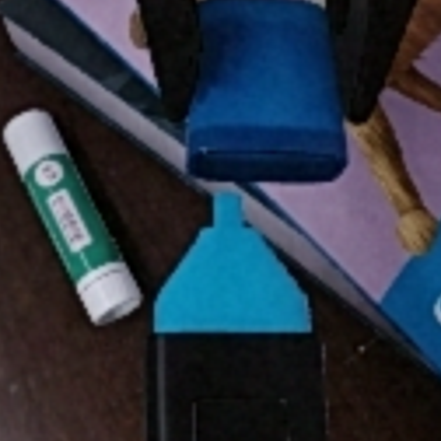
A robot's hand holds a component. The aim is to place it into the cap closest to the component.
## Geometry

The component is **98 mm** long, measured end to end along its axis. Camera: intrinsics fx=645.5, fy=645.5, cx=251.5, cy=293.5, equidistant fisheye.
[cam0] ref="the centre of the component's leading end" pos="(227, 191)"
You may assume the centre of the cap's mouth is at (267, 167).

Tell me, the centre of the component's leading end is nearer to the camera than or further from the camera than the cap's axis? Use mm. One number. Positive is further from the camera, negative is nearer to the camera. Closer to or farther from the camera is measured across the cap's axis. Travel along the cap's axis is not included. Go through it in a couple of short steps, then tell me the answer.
Leading end at (227, 191), cap at (267, 167)
Gap along the axis ≈ 4.0 mm
Pushed straight in, it lands at (227, 169)
Its miss has a component of 0.2 px further from the camera
Scale that way ≈ 2.37 px/mm
Offset = 0.2 / 2.37 = 0.1 mm
Final answer: +0.1

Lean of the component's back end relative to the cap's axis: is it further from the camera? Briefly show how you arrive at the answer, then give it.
If it were straight, the component would be seen about 69° from end-on
It's seen about 63° from end-on
Its back end leans 69 - 63 = 6° nearer to the camera, so its leading end points further from the camera
Final answer: no
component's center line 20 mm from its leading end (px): (231, 308)
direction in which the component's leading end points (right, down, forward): [-0.04, -0.95, 0.30]
